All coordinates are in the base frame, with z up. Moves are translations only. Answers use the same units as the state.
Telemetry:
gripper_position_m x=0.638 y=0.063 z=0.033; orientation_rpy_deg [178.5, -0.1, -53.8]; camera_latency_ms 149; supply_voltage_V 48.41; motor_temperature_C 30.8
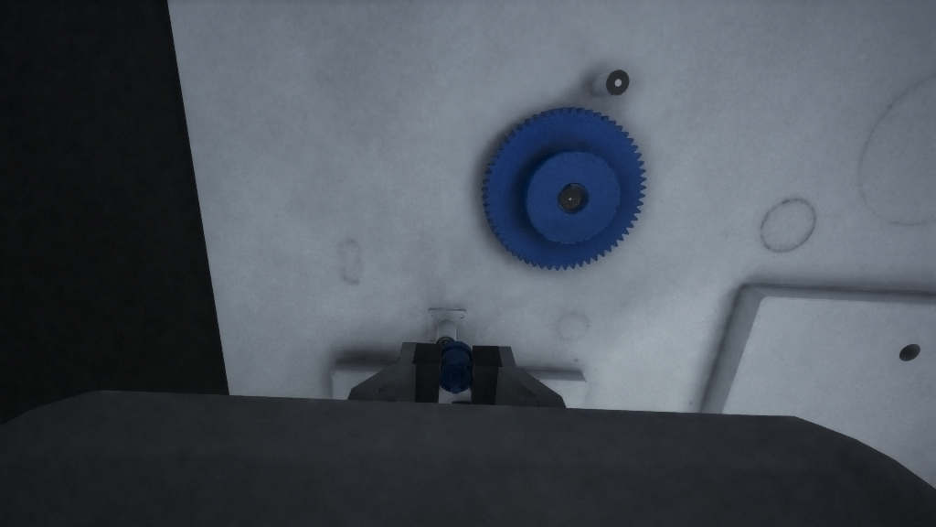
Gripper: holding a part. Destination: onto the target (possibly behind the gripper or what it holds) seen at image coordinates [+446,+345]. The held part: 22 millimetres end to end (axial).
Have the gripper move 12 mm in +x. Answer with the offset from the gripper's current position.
x=0.012 y=0.000 z=0.000
